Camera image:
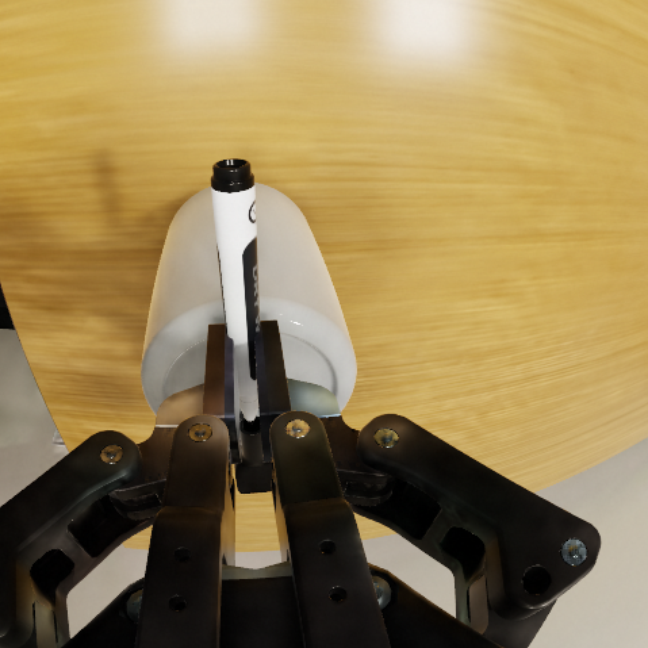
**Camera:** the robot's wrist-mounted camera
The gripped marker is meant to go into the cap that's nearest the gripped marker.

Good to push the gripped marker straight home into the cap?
No. Swing the gripped marker's rear end 2 deg further from the camera, pivoting on its leading end. Shift the gripped marker 1.9 mm further from the camera. Then push it straight in.
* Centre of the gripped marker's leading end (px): (250, 424)
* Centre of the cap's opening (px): (251, 424)
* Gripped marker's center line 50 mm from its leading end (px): (242, 318)
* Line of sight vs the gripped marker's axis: 37 deg
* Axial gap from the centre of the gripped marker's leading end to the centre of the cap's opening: 2.8 mm
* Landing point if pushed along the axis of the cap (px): (251, 428)
